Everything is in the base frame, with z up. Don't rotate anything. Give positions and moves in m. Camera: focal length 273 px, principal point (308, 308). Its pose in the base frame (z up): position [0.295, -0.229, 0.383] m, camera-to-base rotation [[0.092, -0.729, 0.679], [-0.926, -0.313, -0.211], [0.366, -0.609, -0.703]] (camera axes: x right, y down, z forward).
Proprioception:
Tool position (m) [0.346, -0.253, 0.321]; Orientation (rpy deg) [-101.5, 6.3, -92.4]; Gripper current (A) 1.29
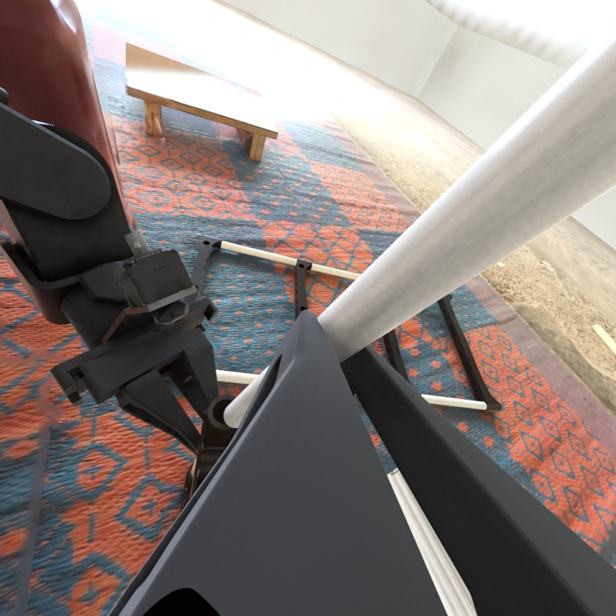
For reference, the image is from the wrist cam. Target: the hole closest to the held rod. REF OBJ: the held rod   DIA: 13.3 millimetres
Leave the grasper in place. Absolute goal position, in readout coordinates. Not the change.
[0.346, -0.253, 0.321]

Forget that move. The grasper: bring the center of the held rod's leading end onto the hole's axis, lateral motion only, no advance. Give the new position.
[0.348, -0.247, 0.321]
